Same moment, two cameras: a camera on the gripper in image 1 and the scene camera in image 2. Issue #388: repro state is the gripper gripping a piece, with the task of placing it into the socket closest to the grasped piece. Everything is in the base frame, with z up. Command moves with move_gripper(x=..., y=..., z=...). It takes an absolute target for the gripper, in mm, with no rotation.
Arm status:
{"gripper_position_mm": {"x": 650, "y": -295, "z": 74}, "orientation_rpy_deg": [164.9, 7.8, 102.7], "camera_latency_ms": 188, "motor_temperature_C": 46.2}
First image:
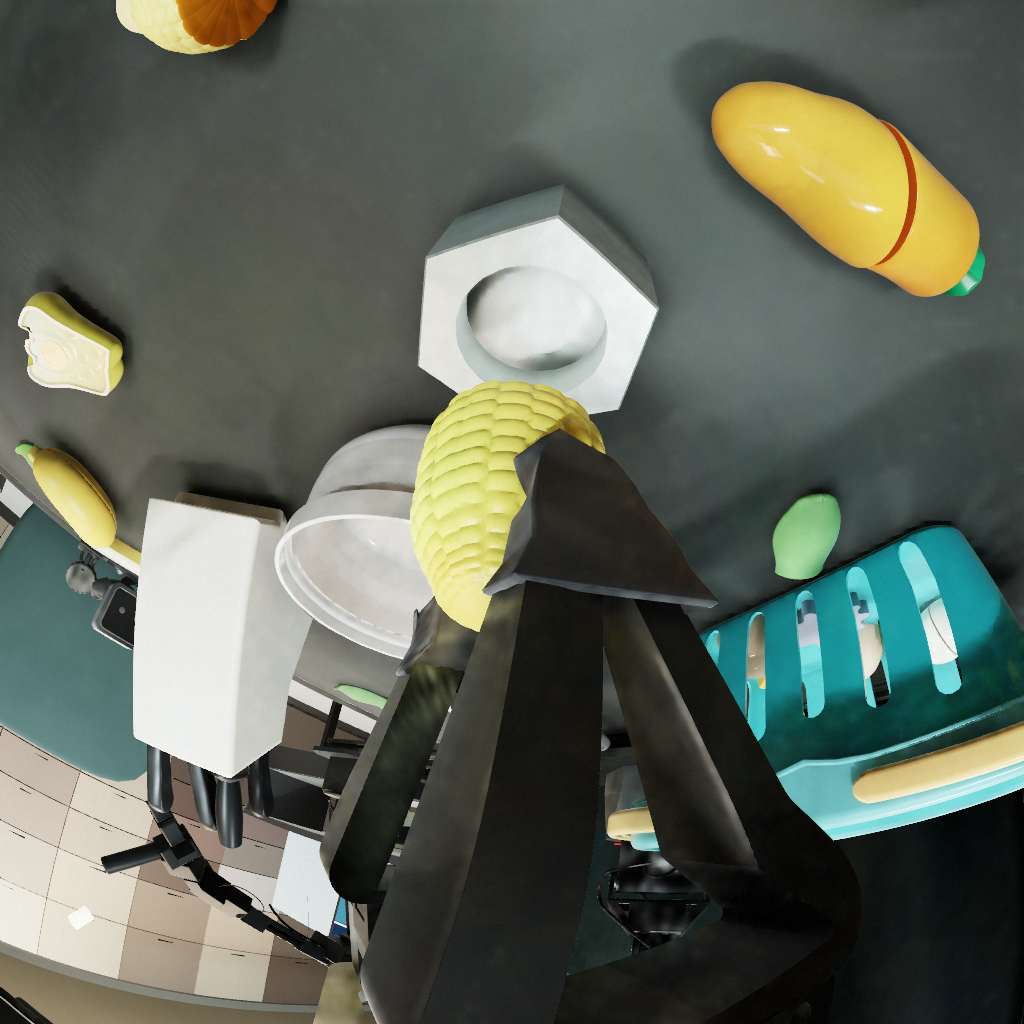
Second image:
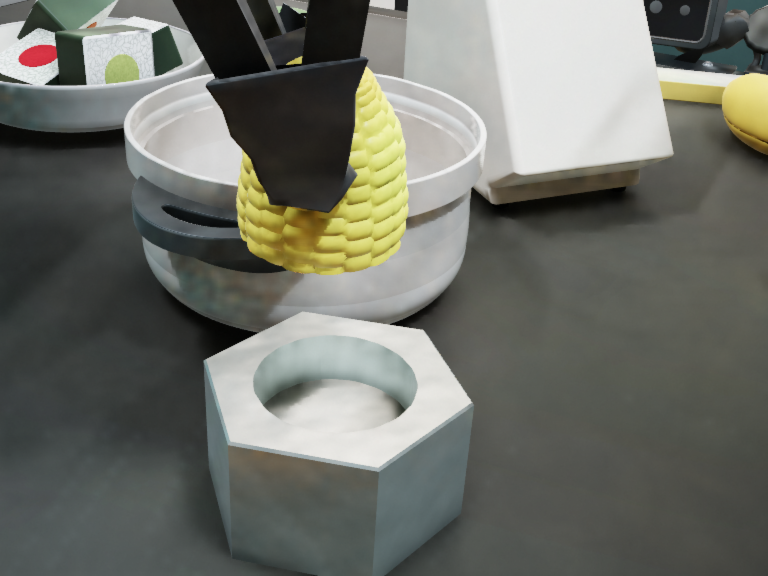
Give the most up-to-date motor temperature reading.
46.2 C
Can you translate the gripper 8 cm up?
move_gripper(x=650, y=-295, z=154)
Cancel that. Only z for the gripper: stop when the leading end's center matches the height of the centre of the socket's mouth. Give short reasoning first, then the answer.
Now at {"x": 650, "y": -295, "z": 74}
Move by {"x": 0, "y": 0, "z": -36}
x: 650 + 0 = 650
y: -295 + 0 = -295
z: 74 - 36 = 38
Answer: move_gripper(x=650, y=-295, z=38)
